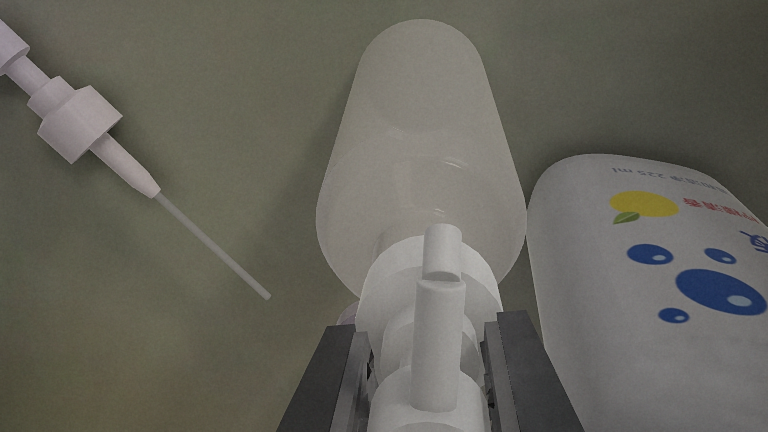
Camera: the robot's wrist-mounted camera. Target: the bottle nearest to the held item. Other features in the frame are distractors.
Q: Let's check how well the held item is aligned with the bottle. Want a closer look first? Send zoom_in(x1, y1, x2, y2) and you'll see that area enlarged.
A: zoom_in(270, 92, 610, 432)
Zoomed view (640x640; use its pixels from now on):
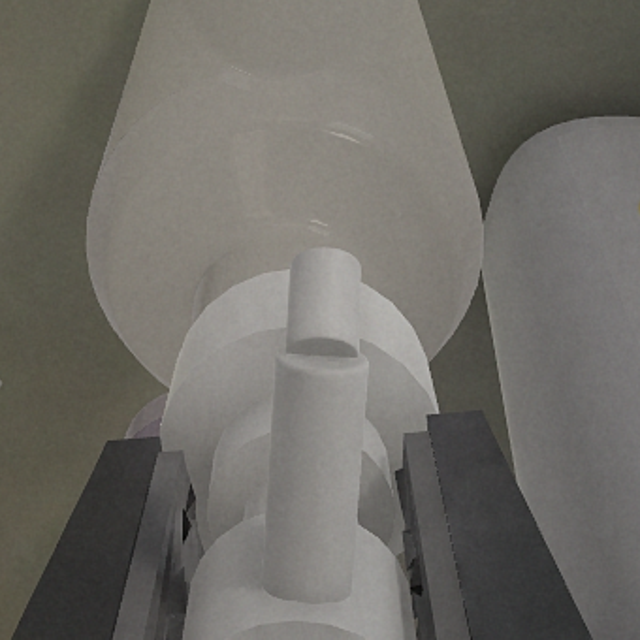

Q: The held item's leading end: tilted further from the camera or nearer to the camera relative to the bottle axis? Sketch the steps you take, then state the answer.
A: If it were straight, the held item would be seen about 35° from end-on
It's seen about 22° from end-on
Its rear end leans 35 - 22 = 13° nearer to the camera, so its leading end points further from the camera
Answer: Further

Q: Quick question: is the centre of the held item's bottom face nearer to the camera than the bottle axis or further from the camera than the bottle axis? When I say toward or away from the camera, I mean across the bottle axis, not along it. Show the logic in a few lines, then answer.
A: Leading end at (301, 387), bottle at (283, 309)
Gap along the axis ≈ 12.1 mm
Pushed straight on, it lands at (299, 322)
Its miss has a component of 13.5 px further from the camera
Scale that way ≈ 8.05 px/mm
Offset = 13.5 / 8.05 = 1.7 mm
Answer: Further
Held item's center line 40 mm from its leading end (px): (302, 611)
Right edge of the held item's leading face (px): (430, 387)
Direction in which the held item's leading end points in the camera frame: [0.06, -0.26, 0.96]
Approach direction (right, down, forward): [0.05, -0.47, 0.88]
